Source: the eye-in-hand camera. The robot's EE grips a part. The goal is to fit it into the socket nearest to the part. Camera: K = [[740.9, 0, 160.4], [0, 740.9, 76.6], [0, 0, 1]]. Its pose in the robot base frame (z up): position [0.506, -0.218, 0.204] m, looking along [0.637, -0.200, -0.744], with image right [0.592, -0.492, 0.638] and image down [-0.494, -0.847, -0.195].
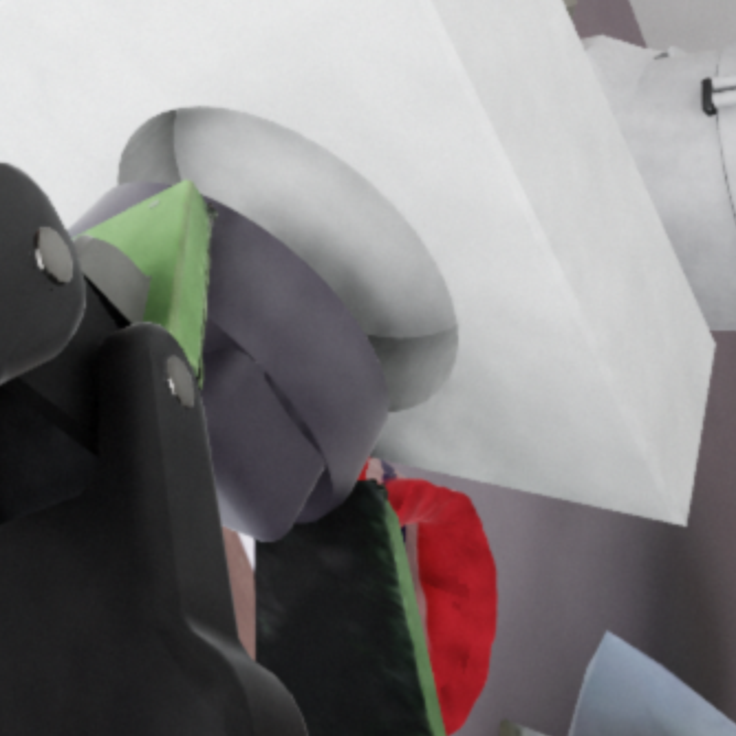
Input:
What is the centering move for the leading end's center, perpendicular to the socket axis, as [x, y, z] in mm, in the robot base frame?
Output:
[0.0, 8.5, 12.8]
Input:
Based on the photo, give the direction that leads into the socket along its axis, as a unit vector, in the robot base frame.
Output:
[1.00, 0.00, 0.00]
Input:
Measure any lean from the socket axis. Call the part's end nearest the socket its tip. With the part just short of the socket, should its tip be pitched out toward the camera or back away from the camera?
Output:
Back away from the camera
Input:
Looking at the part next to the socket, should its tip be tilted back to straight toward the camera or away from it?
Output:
Its tip should be tilted back away from the camera.
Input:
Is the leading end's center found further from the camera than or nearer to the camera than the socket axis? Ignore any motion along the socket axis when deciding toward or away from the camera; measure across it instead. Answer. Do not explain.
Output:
further
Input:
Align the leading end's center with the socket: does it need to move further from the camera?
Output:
no
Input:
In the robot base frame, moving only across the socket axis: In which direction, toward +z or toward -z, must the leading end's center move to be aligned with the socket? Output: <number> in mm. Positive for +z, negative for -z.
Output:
13
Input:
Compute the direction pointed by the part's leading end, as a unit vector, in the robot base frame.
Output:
[1.00, 0.04, 0.04]
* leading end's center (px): (225, 317)
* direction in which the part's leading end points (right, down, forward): [0.60, -0.53, 0.60]
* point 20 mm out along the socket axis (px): (197, 355)
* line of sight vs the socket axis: 55°
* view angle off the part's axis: 63°
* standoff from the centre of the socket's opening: 3 mm
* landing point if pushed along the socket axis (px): (234, 305)
